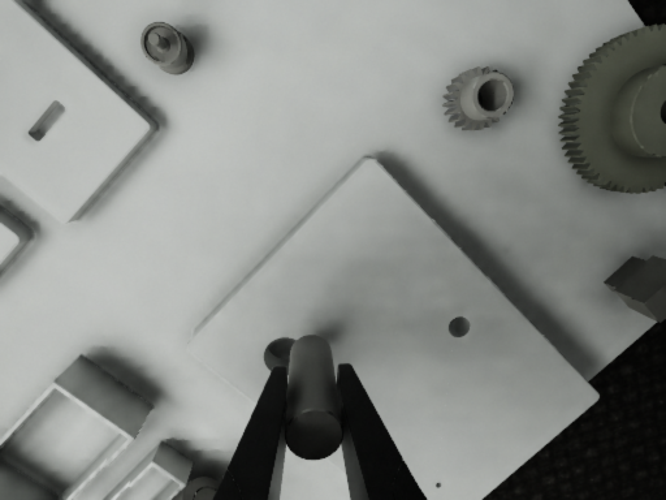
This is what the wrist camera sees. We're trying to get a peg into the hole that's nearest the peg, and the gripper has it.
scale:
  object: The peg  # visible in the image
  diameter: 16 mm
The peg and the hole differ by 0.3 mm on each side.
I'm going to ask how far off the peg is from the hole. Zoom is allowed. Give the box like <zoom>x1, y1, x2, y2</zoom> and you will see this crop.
<zoom>200, 230, 440, 470</zoom>
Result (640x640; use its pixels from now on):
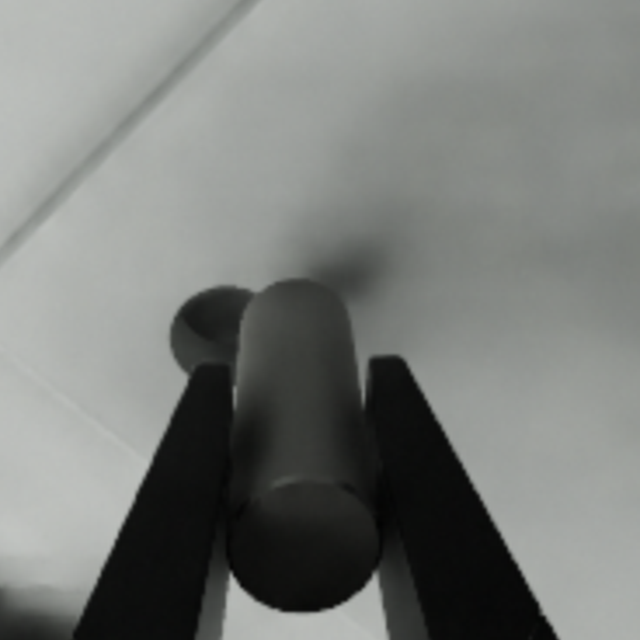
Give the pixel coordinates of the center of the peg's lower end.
(295, 329)
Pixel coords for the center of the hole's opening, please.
(226, 337)
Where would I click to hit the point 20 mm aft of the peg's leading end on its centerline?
(298, 400)
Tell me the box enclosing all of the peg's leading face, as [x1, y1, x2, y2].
[240, 277, 351, 380]
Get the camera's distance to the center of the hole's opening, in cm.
17.6 cm
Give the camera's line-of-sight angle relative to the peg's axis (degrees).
26
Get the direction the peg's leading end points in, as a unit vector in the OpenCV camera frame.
[-0.07, -0.21, 0.98]
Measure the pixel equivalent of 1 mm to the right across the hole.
6.6
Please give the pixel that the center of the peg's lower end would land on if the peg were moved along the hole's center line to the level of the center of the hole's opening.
(294, 301)
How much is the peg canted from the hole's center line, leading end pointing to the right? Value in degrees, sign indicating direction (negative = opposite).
1
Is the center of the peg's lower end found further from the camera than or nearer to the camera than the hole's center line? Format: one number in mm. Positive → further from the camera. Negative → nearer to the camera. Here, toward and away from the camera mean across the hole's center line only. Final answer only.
-5.9
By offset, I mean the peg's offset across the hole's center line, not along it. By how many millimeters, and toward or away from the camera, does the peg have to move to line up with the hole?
5.9 mm away from the camera.
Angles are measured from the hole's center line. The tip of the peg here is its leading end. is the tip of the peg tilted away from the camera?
yes
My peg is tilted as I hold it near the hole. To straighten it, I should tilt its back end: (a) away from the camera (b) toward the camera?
a
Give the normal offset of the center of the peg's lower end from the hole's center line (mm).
11.9
